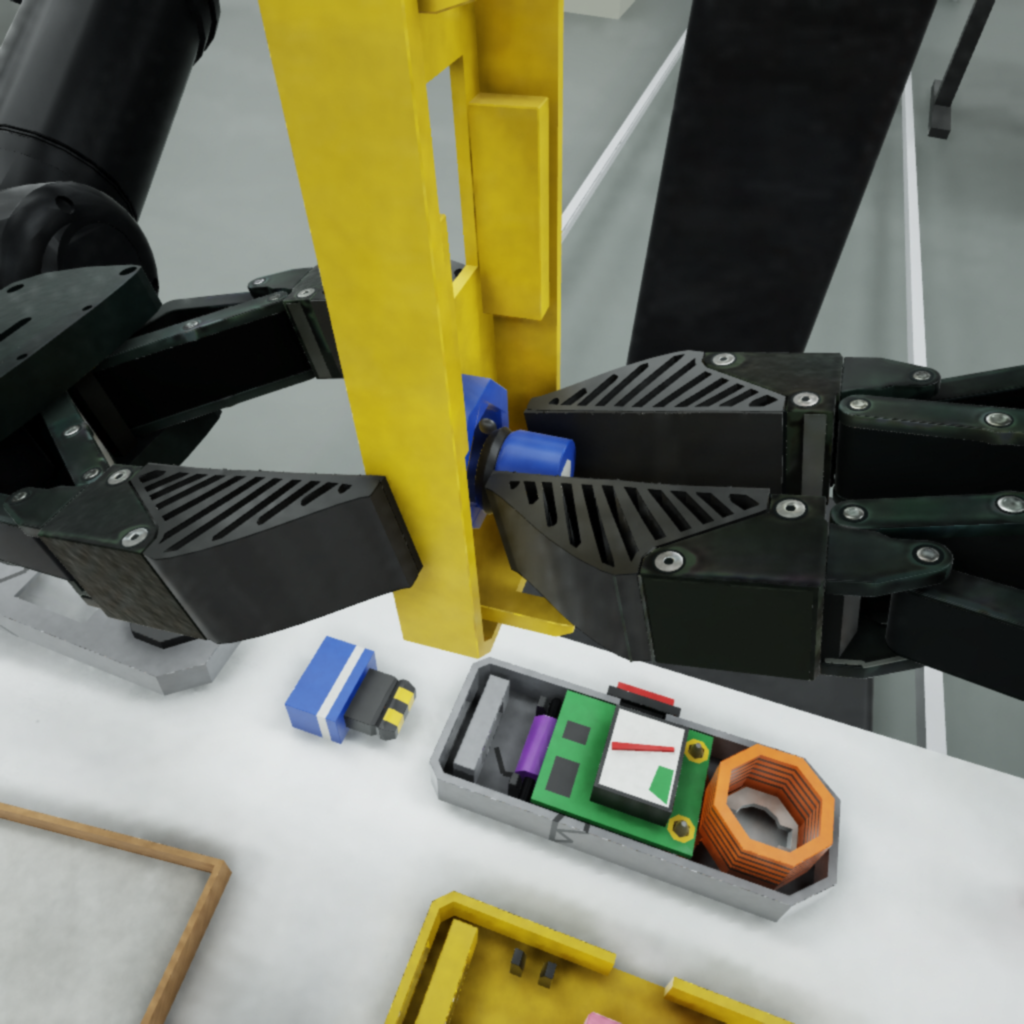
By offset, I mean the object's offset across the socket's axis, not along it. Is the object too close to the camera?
No.

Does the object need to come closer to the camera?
Yes.

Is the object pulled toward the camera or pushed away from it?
pushed

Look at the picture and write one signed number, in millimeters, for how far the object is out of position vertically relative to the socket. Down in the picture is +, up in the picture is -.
+2.7 mm
